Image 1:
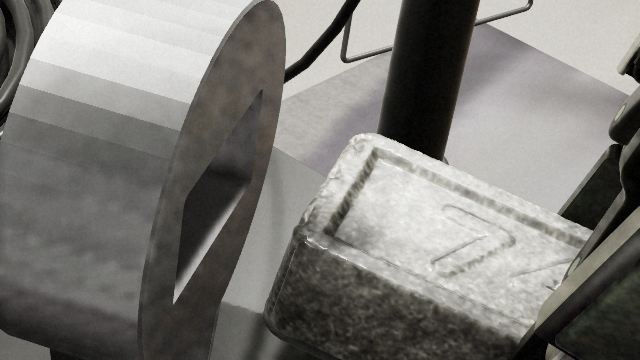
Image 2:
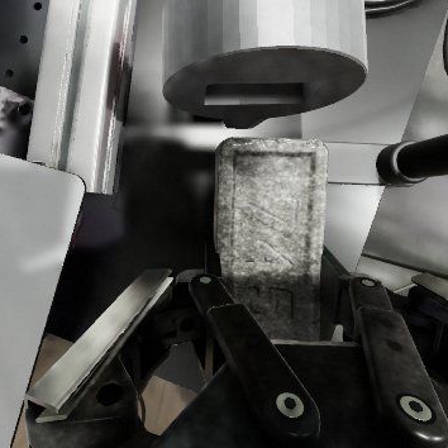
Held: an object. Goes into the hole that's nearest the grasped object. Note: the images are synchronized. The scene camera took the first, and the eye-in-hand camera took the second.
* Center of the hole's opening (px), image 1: (220, 190)
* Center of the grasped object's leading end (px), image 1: (304, 220)
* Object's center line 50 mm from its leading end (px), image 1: (501, 309)
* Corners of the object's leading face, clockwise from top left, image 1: (349, 128), (319, 211), (256, 318), (285, 231)
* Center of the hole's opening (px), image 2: (259, 94)
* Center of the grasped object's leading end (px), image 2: (268, 137)
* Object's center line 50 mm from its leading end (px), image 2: (264, 237)
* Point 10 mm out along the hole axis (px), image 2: (259, 115)
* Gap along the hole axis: 19.7 mm
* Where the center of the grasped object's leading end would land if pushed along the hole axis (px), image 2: (266, 98)
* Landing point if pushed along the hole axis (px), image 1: (225, 197)
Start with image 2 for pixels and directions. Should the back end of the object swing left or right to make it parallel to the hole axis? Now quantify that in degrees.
Right, 3°
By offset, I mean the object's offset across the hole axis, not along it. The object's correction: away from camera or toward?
Toward the camera.
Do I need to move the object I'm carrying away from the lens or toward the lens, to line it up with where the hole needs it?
I need to move it toward the lens.
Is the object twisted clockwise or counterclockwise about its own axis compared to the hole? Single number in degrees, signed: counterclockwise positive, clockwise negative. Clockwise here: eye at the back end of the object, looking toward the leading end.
+1
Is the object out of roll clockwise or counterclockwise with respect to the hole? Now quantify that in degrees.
Counterclockwise, 1°
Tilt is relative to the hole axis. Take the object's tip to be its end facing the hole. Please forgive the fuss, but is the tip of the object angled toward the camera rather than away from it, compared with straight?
Yes
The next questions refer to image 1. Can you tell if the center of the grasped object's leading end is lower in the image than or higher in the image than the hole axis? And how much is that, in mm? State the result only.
Lower, 1.1 mm
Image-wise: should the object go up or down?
Up
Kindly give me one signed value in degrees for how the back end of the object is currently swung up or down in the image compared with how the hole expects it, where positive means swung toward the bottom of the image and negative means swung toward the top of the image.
+7°
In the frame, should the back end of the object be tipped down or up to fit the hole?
up
